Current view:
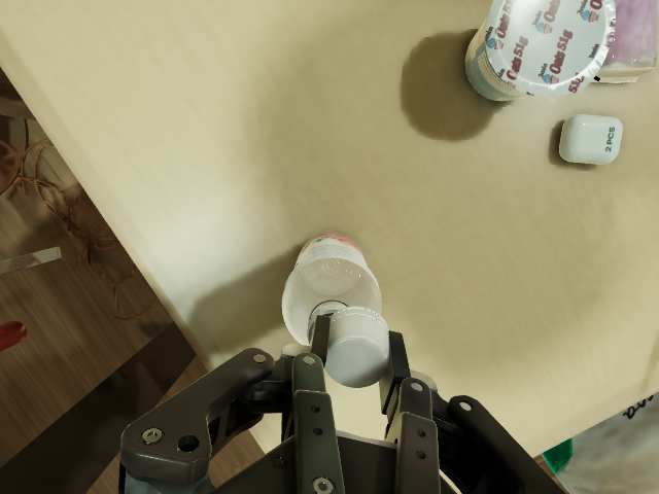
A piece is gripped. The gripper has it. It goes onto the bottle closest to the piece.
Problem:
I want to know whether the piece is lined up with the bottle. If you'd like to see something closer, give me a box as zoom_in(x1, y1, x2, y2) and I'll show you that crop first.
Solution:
zoom_in(270, 190, 460, 380)
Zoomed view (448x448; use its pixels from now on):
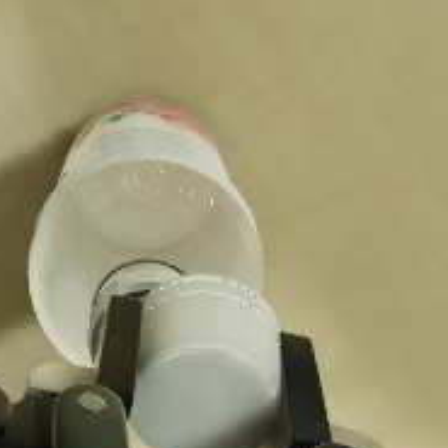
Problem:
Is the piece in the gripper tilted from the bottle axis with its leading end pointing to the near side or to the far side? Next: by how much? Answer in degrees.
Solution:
Near side, 15°
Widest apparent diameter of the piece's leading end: 152 px
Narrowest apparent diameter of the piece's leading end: 126 px
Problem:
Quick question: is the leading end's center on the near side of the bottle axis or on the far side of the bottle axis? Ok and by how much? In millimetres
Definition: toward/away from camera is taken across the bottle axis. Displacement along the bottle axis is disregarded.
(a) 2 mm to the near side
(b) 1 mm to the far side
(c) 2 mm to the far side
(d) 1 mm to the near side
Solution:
a
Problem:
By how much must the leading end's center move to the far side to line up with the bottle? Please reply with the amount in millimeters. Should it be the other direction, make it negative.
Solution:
2
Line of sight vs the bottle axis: 21°
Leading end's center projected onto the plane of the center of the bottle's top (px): [202, 329]
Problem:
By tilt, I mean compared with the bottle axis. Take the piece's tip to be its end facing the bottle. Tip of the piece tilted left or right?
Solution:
Right
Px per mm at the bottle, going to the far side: 4.4
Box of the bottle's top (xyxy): [90, 289, 204, 399]
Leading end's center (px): [204, 337]
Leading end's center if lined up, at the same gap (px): [147, 353]
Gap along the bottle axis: 5 mm
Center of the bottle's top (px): [147, 345]
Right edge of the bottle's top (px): [204, 339]
